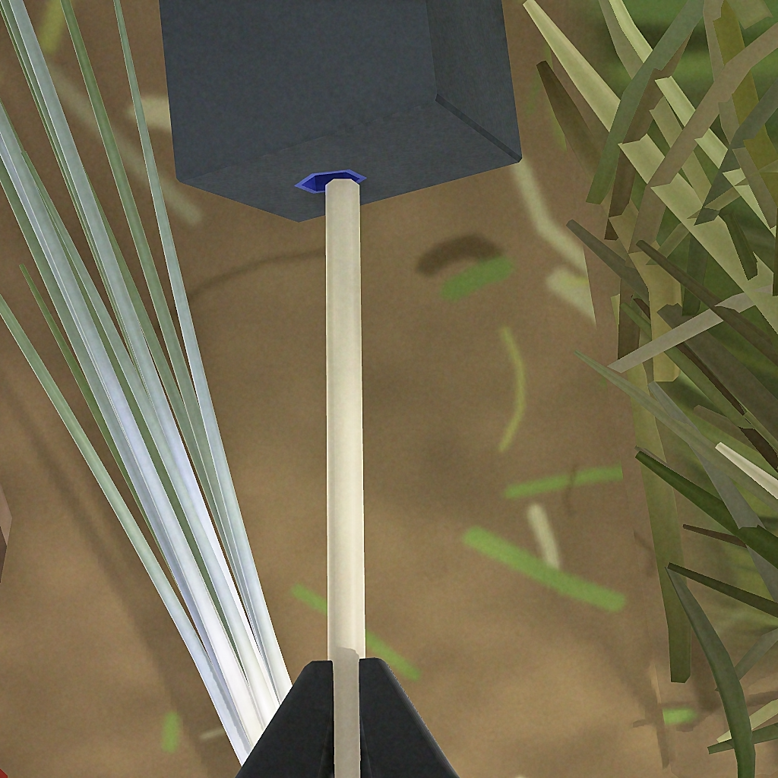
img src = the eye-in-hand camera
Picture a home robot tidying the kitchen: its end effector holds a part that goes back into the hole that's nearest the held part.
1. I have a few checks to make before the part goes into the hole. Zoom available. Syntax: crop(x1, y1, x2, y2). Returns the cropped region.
crop(210, 130, 460, 380)
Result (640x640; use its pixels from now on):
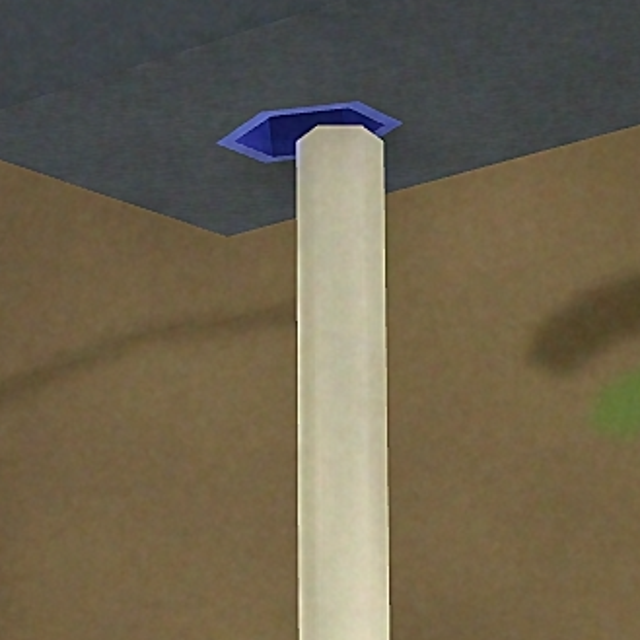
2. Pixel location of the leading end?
(340, 141)
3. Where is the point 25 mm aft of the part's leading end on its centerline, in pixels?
(343, 583)
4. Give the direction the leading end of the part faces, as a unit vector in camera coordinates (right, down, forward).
[-0.02, -0.98, 0.19]
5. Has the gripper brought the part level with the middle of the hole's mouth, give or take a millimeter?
Yes
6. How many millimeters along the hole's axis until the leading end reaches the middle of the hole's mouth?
1 mm
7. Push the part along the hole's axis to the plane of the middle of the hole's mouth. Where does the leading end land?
(338, 131)
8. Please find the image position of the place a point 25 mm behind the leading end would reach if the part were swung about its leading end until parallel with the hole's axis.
(391, 588)
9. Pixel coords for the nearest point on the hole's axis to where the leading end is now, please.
(310, 143)
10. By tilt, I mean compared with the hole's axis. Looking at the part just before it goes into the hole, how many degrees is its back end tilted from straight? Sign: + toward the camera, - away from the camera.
+6°
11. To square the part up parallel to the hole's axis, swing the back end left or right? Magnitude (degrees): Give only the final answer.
Right, 6 deg
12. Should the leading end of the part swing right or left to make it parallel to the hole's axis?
Left
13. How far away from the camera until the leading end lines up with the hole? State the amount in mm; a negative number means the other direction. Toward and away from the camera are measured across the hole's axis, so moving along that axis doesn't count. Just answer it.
0
